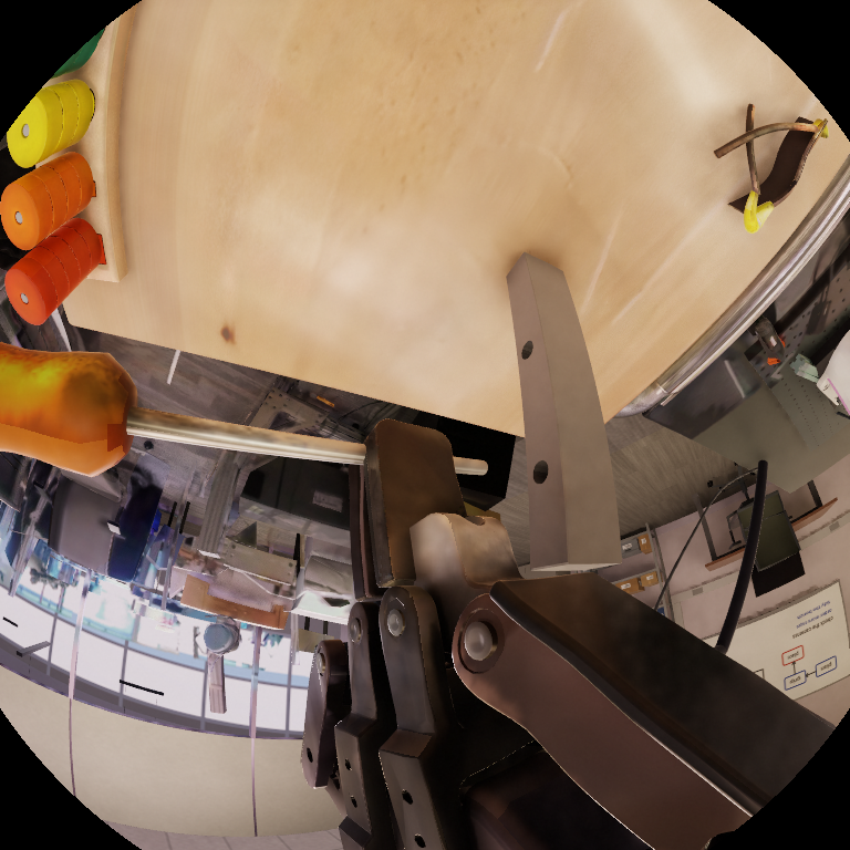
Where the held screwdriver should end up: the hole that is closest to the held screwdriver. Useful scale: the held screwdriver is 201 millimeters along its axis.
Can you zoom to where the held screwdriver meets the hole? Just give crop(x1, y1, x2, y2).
crop(440, 400, 580, 540)
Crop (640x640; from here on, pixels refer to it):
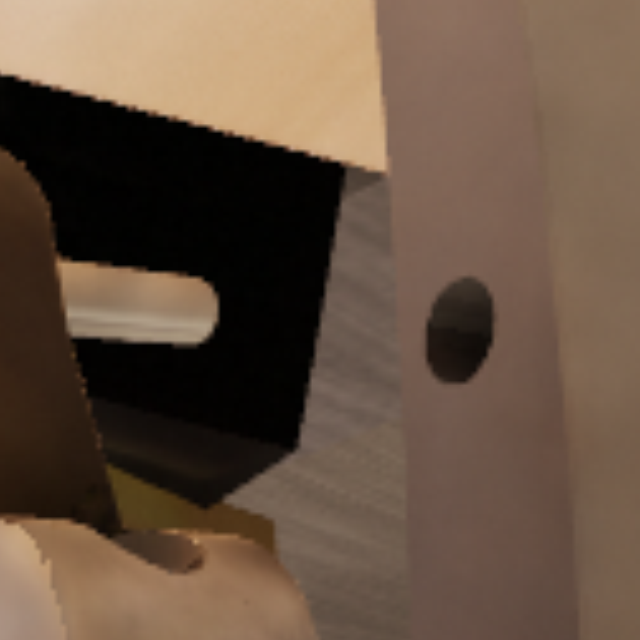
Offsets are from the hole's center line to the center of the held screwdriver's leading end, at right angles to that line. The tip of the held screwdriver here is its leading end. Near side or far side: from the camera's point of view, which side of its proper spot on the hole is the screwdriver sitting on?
Near side
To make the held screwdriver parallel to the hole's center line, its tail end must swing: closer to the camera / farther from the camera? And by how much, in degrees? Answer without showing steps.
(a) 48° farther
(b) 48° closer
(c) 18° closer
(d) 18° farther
d
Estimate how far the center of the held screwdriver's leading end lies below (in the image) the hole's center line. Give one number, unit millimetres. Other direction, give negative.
2.1
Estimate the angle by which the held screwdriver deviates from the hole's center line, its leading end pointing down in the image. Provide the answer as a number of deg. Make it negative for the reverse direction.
-4
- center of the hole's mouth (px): (458, 330)
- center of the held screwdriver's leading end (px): (197, 311)
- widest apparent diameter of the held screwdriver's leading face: 67 px
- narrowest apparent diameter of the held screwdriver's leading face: 48 px
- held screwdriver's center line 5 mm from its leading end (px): (142, 306)
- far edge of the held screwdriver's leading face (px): (174, 307)
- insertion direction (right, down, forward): [0.93, 0.22, 0.28]
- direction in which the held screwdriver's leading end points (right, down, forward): [0.81, 0.15, 0.57]
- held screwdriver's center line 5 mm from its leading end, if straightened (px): (129, 298)
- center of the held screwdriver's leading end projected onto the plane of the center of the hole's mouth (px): (466, 361)
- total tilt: 19°
